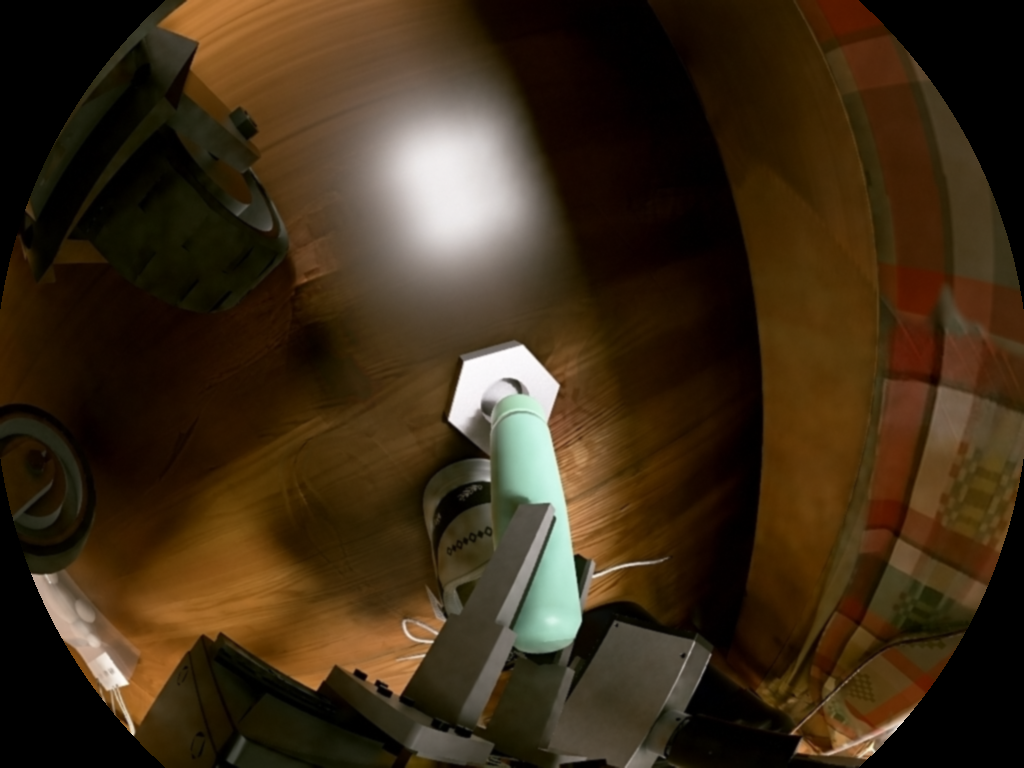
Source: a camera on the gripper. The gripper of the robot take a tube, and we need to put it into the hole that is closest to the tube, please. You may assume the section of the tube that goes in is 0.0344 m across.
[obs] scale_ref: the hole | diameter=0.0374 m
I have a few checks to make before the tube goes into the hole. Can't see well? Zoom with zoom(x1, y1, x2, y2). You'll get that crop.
zoom(440, 360, 630, 550)
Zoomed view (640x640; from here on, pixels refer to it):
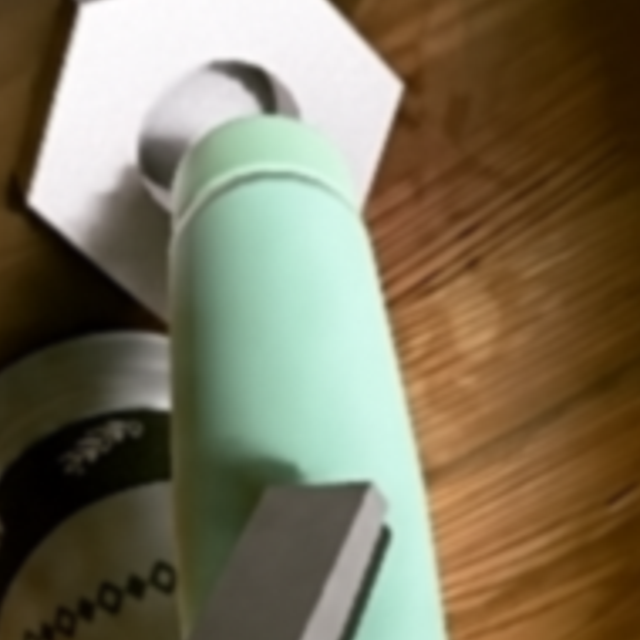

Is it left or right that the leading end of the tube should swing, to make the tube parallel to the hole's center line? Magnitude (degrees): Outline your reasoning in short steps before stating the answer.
Leading end at (261,190)
50 mm back along its center line: (278,336)
If it were straight, that would be at (355,299)
The difference has a component of 72.9 px left
At about 6.03 px/mm, that's 72.9 / 6.03 = 12.1 mm
Its rear end leans asin(12.1 / 50) = 14° that way, so its leading end points right
Answer: Left, 14°

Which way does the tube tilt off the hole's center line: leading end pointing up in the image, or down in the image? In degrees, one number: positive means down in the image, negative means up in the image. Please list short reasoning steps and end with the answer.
Leading end at (261,190)
50 mm back along its center line: (278,336)
If it were straight, that would be at (355,299)
The difference has a component of 31.5 px down in the image
At about 5.6 px/mm, that's 31.5 / 5.6 = 5.6 mm
Its rear end leans asin(5.6 / 50) = 6° that way, so its leading end points up in the image
Answer: -6

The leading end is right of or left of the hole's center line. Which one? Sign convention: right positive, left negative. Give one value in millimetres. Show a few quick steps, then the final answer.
Leading end at (261,190), hole at (221,143)
Gap along the axis ≈ 30.3 mm
Pushed straight in, it lands at (220,142)
Its miss has a component of 1.4 px left
Scale that way ≈ 4.45 px/mm
Offset = 1.4 / 4.45 = 0.3 mm
Answer: -0.3
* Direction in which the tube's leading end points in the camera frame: [-0.04, -0.38, 0.92]
